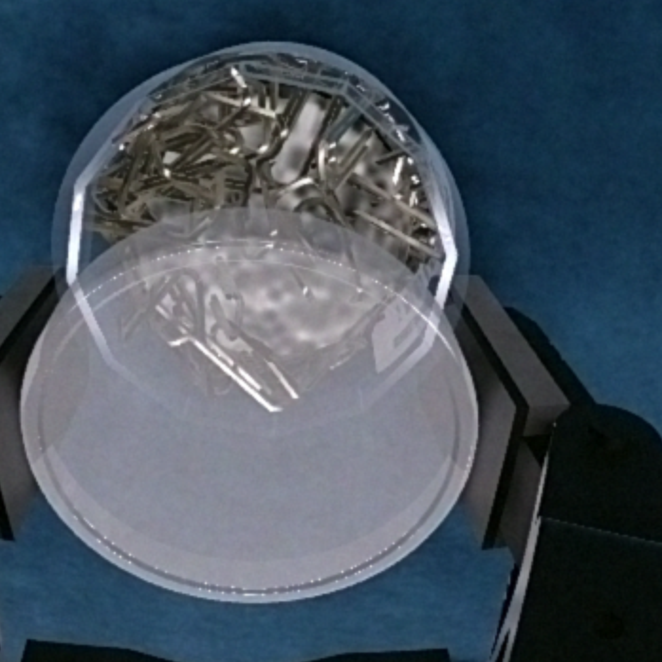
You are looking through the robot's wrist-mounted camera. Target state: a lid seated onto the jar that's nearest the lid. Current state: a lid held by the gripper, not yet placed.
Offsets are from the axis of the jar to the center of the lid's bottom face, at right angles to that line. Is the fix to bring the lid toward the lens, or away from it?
Toward the lens, 18.7 mm.
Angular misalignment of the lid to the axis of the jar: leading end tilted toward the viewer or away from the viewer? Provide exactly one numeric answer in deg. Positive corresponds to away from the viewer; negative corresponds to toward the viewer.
-4
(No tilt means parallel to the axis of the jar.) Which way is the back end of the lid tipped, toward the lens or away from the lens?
Away from the lens
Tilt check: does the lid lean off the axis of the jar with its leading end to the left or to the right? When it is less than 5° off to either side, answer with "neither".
neither
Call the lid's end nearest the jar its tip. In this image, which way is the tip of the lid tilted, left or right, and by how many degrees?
Left, 4 degrees
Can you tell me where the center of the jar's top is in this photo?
(256, 266)
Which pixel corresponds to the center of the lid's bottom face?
(249, 413)
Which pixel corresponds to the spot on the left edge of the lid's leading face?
(37, 376)
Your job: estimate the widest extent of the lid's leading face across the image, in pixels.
427 px
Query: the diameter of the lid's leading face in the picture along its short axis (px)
351 px
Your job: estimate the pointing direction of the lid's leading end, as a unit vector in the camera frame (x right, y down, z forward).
[-0.06, -0.43, 0.90]
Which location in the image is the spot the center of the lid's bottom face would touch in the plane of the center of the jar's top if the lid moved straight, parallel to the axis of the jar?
(252, 397)
